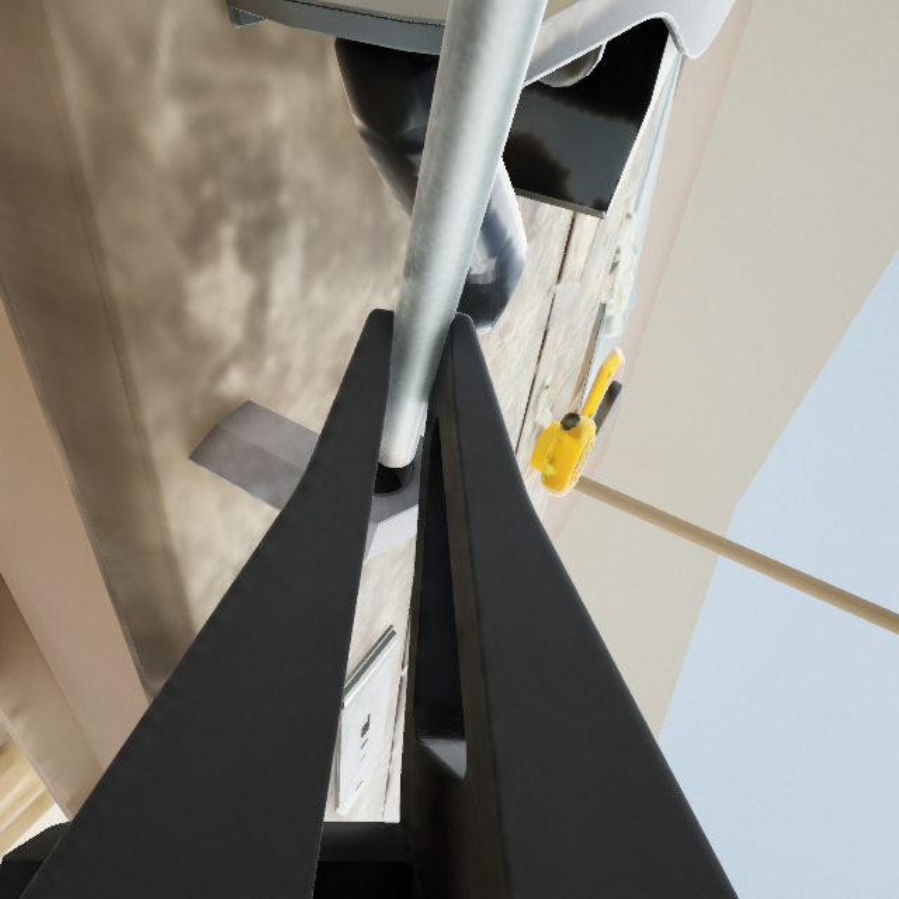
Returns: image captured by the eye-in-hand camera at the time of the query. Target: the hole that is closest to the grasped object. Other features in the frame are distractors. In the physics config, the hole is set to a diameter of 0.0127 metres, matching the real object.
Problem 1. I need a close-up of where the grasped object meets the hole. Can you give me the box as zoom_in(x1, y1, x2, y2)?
zoom_in(280, 340, 500, 560)
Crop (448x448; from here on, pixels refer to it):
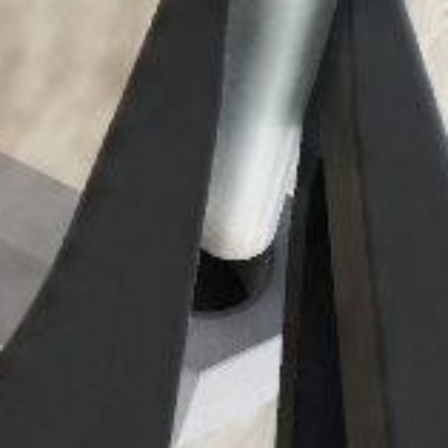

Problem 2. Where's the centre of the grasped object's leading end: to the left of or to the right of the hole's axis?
right

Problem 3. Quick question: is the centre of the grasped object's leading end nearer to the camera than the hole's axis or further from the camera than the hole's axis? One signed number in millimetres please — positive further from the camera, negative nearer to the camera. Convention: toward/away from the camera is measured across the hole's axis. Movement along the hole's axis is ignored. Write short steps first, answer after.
Leading end at (231, 226), hole at (204, 253)
Gap along the axis ≈ 3.5 mm
Pushed straight in, it lands at (226, 242)
Its miss has a component of 16.1 px further from the camera
Scale that way ≈ 8.9 px/mm
Offset = 16.1 / 8.9 = 1.8 mm
So: 1.8

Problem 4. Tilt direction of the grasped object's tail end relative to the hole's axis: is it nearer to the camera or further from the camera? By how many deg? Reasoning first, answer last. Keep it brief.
Leading end at (231, 226)
30 mm back along its center line: (279, 23)
If it were straight, that would be at (288, 43)
The difference has a component of 17.4 px further from the camera
At about 10.35 px/mm, that's 17.4 / 10.35 = 1.7 mm
Its tail end leans asin(1.7 / 30) = 3° that way, so its leading end points nearer to the camera
So: 3° further

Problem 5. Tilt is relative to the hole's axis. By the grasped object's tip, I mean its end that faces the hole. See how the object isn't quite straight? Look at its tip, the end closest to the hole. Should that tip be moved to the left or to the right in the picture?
Left

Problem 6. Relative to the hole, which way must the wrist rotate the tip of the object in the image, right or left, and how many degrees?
Left, 2 degrees
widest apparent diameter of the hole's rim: 130 px
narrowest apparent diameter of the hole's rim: 113 px
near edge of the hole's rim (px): (187, 309)
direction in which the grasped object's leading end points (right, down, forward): [-0.20, 0.52, 0.83]
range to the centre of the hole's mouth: 11.9 cm
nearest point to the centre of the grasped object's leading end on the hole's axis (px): (208, 237)
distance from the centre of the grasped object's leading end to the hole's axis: 2.6 mm
